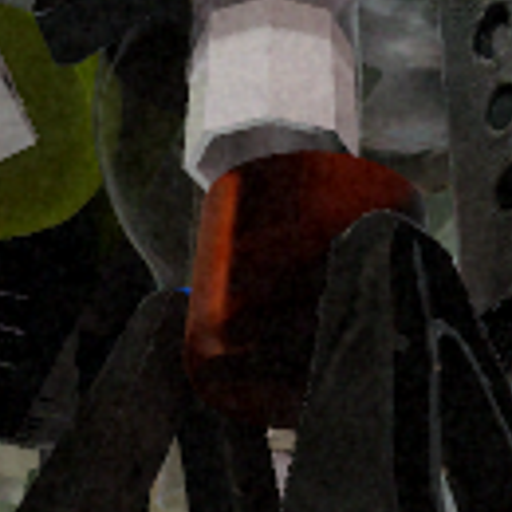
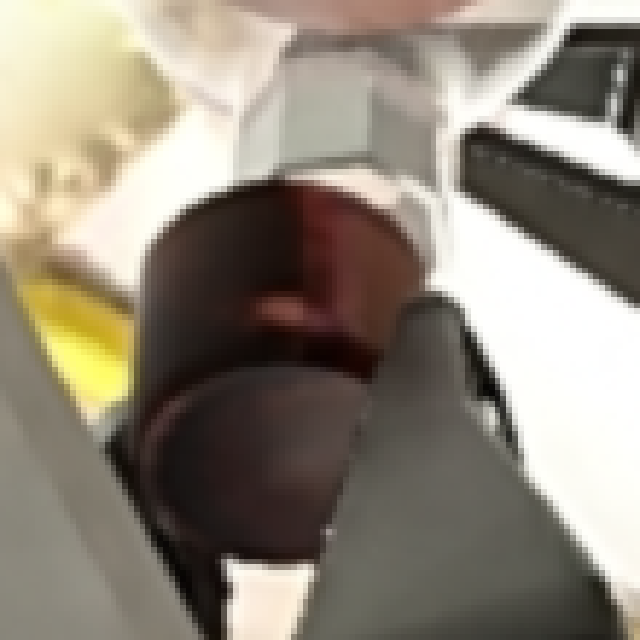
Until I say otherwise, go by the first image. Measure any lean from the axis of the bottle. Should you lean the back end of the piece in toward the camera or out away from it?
away
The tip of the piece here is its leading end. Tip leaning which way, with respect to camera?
Away from the camera.
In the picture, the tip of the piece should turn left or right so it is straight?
left
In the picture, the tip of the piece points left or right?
right
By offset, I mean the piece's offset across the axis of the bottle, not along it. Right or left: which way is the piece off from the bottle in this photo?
It's off to the right.
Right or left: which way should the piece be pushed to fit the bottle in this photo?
It should be pushed to the left.
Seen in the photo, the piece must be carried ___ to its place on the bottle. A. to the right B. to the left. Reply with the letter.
B
